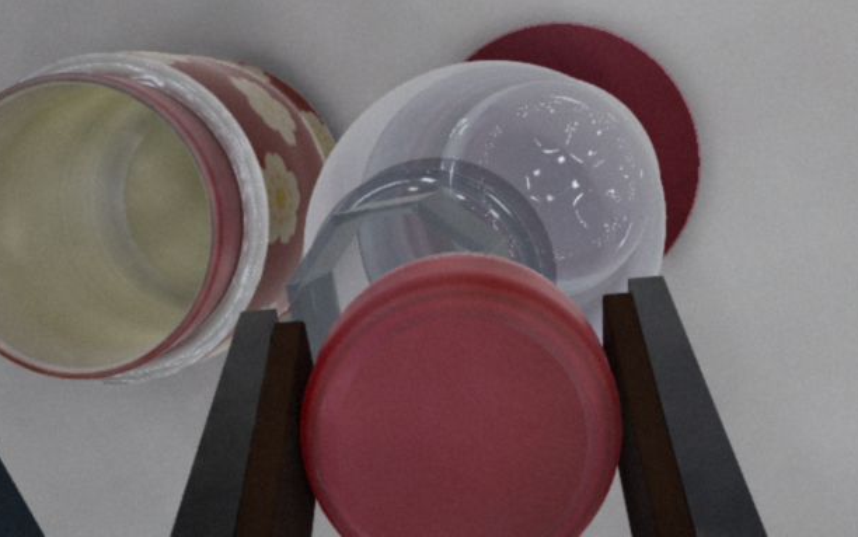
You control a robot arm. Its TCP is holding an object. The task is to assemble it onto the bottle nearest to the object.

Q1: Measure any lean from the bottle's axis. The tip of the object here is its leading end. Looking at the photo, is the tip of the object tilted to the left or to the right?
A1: To the left.

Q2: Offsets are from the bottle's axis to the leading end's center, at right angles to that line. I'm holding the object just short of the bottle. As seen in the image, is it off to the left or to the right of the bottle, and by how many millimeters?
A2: To the right, 9.3 mm

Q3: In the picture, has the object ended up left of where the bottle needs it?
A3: No

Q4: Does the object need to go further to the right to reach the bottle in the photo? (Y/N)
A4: N

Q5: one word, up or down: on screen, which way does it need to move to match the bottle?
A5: up
